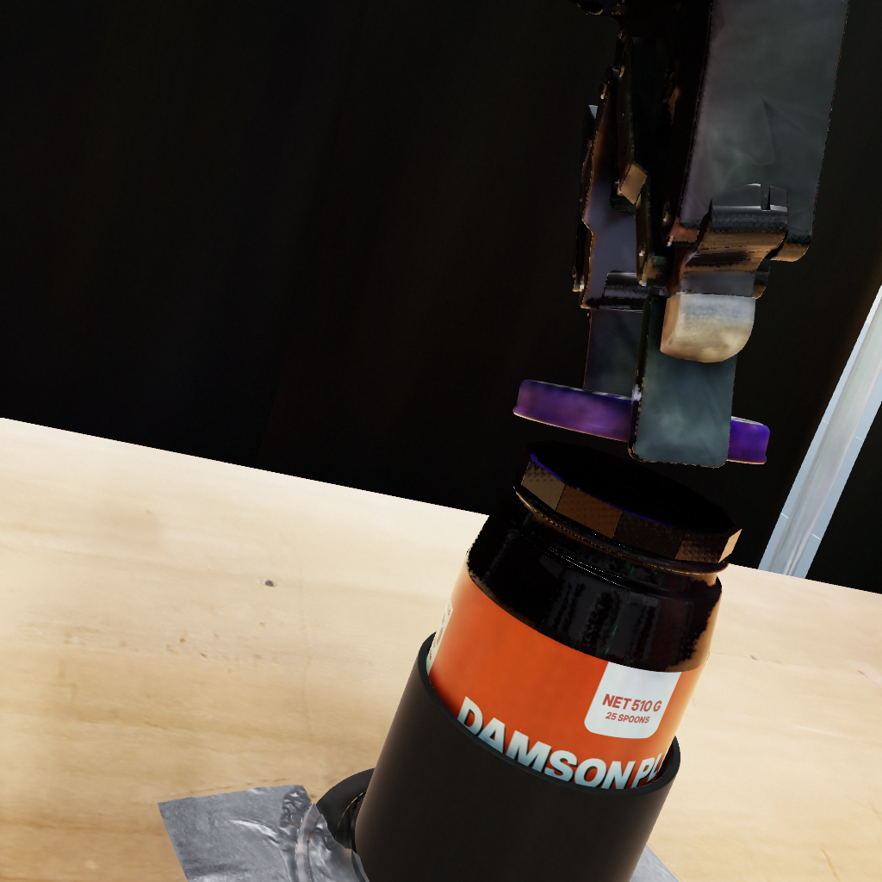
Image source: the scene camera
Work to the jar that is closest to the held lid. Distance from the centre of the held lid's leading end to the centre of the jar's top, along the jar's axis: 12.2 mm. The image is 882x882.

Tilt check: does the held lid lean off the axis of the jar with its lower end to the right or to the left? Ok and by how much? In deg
Right, 10 deg
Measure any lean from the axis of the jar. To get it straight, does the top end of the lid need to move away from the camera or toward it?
Toward
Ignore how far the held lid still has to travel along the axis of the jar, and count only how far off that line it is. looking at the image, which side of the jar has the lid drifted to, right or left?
left
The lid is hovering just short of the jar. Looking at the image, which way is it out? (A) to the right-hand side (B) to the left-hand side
B
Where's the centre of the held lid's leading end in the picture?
[635, 436]
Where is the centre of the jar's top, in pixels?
[632, 484]
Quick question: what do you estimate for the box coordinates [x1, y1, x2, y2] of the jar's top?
[527, 440, 740, 536]
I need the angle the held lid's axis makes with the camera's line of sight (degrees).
87 deg
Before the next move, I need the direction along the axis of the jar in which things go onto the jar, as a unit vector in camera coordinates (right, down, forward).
[-0.31, 0.92, 0.25]
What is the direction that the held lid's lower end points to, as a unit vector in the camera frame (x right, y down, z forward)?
[-0.19, 0.98, 0.09]
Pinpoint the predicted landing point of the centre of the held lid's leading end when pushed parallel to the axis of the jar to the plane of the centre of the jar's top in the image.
[619, 478]
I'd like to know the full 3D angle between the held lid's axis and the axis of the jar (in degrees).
12 deg
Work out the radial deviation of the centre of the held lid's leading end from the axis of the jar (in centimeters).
0.41 cm
